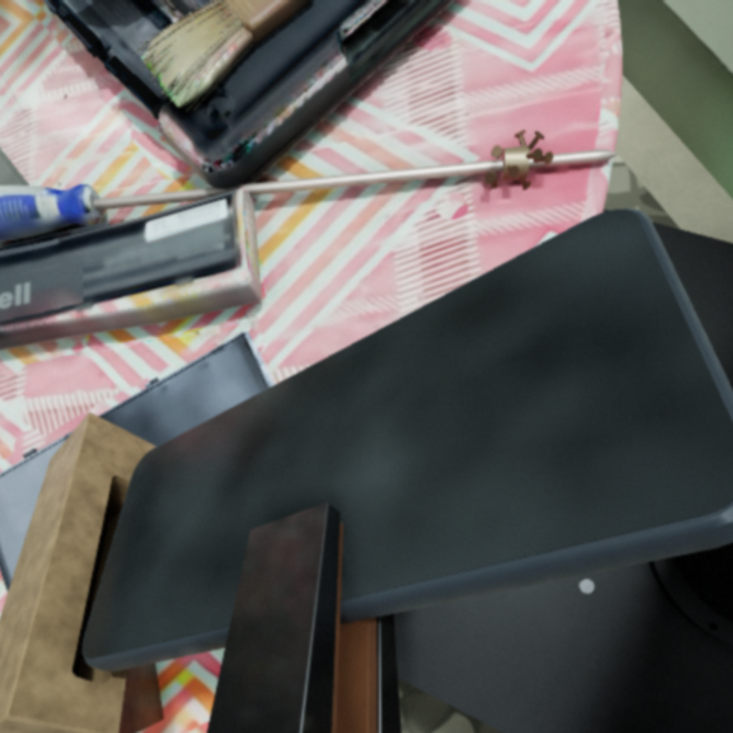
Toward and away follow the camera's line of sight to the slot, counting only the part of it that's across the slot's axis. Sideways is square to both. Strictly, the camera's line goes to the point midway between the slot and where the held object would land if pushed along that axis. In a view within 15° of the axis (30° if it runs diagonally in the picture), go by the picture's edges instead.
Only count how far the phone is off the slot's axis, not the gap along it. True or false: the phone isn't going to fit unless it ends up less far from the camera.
False
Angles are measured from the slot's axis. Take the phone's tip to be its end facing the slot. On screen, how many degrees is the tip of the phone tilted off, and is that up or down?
13.3°, up
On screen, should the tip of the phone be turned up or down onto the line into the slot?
down
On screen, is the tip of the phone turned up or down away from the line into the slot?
up
